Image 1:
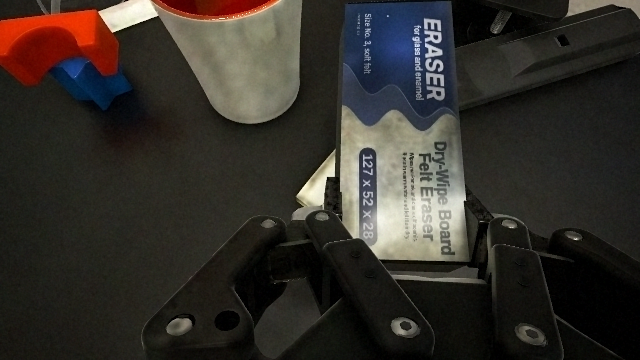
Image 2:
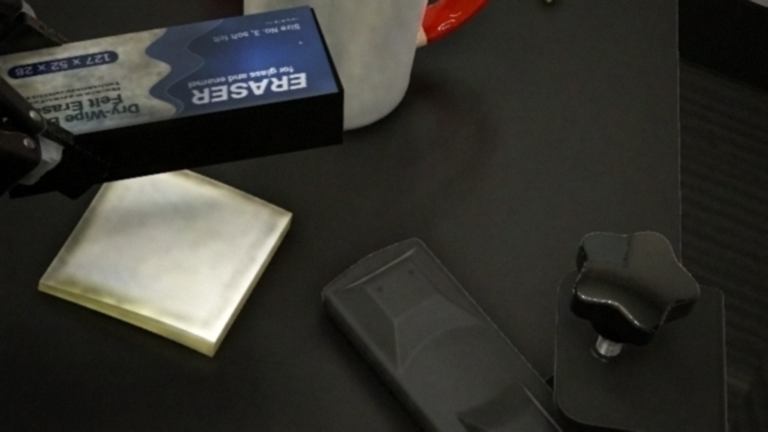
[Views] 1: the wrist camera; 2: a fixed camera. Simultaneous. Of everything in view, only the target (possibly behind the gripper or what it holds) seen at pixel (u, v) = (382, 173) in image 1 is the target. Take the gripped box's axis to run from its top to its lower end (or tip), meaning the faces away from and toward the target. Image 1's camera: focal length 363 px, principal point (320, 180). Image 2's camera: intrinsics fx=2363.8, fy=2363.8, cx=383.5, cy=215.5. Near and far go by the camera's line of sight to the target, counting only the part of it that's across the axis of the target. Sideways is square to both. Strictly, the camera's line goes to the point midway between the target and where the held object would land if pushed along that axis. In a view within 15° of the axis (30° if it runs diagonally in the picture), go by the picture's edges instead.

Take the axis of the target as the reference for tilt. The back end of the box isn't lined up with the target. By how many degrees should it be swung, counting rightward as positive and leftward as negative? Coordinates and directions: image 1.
+2.2°
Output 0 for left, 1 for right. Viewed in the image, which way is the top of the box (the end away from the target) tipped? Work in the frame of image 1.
0
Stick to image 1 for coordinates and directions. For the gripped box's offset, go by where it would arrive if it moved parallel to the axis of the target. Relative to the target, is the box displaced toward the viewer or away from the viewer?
Toward the viewer
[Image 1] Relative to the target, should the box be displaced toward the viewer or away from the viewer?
Away from the viewer
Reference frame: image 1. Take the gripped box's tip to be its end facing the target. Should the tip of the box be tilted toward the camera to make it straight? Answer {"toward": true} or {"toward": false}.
{"toward": true}
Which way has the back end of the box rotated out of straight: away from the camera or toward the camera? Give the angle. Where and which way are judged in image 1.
Toward the camera, 6.8°
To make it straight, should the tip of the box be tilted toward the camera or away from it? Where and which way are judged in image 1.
The tip should be tilted 6.8° toward the camera.
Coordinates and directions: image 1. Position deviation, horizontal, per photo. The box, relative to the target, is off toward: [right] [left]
Left
